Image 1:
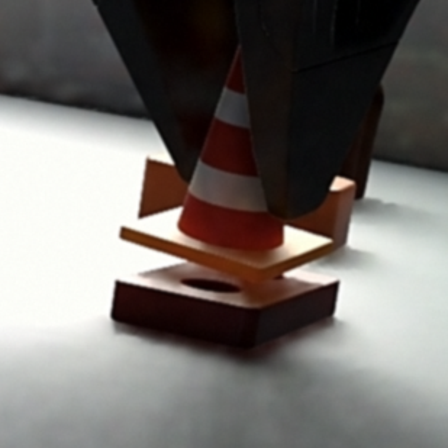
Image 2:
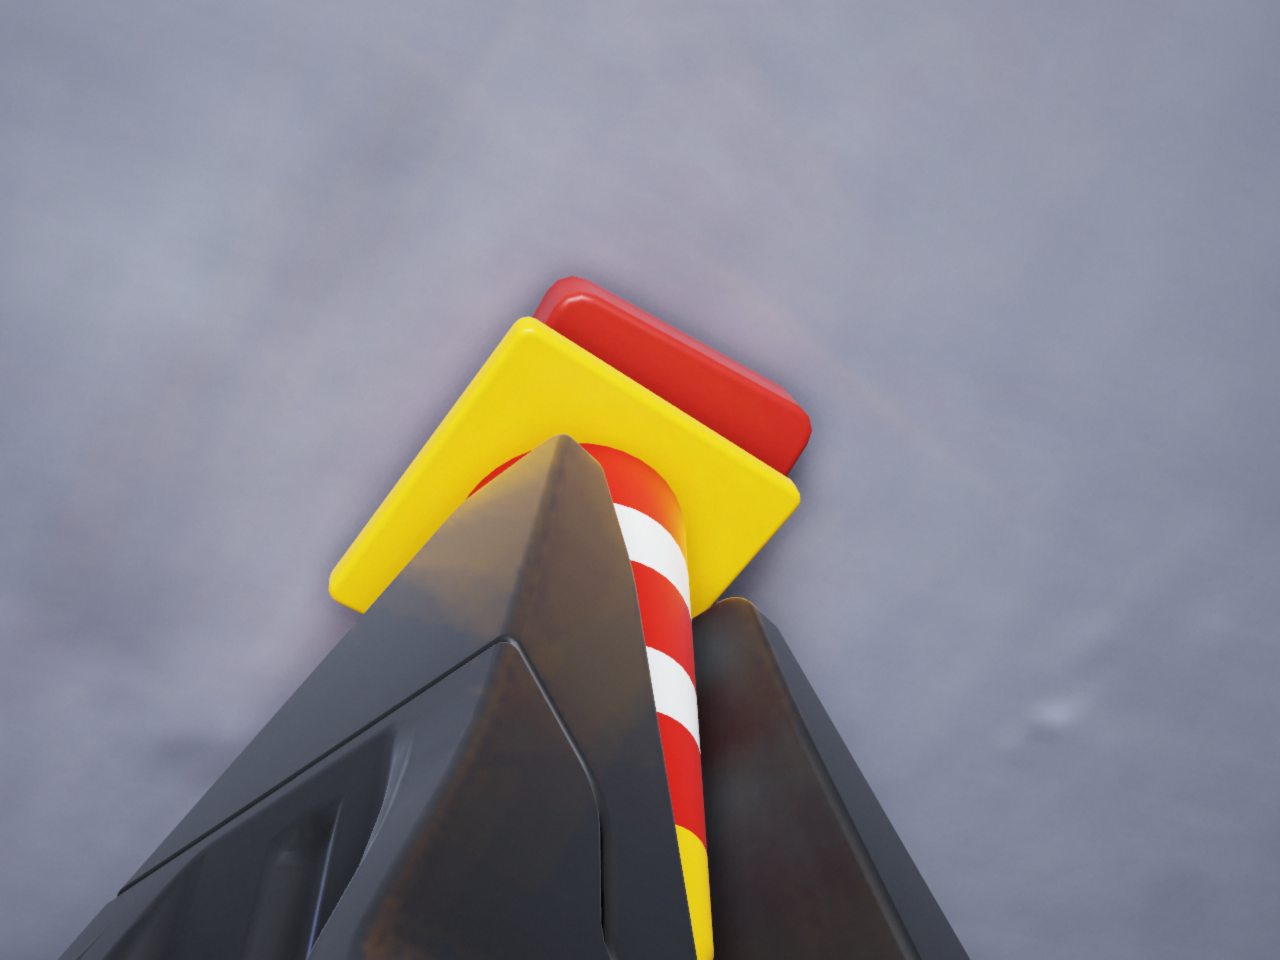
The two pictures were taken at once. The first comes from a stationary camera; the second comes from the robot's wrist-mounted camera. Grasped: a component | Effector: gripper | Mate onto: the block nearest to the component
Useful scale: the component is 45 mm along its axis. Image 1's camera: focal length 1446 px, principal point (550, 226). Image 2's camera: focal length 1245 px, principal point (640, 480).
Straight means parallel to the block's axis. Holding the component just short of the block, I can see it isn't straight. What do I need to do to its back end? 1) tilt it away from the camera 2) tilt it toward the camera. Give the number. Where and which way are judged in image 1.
1

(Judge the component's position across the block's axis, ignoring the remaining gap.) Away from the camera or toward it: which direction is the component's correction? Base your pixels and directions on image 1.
Toward the camera.

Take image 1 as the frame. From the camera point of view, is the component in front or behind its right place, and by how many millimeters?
Behind, 5 mm

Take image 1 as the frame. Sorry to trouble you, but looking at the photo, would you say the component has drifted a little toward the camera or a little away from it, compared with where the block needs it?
away

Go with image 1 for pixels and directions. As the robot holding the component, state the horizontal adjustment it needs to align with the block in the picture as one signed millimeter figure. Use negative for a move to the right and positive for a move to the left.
-2 mm
